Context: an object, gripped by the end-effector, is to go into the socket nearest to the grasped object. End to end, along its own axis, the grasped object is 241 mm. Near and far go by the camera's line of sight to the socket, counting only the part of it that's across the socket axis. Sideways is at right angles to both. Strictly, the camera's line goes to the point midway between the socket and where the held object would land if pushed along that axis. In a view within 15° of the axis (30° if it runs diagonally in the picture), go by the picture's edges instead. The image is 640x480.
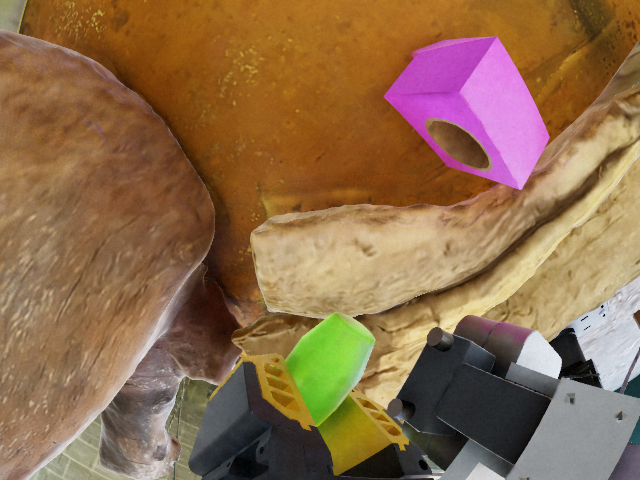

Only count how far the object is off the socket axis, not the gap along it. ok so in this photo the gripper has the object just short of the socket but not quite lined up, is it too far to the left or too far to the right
too far to the right
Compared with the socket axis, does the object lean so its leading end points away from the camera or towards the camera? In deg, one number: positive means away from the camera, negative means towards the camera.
6.3
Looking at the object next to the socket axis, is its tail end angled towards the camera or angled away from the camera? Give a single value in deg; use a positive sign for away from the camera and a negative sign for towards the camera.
-6.3
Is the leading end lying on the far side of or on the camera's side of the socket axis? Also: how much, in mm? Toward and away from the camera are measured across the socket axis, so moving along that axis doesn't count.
17.4 mm to the camera's side
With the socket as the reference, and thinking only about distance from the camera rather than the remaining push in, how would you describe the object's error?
Closer to the camera than the target
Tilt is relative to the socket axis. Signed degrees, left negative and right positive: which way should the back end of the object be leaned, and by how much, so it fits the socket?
-5.2°
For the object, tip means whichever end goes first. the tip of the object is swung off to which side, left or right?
left
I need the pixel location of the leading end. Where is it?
[356, 324]
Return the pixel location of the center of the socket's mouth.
[458, 145]
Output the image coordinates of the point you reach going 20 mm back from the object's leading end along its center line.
[332, 356]
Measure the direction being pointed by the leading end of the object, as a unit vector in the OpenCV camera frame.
[0.55, -0.84, -0.03]
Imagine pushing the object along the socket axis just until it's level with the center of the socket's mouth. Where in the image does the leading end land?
[486, 149]
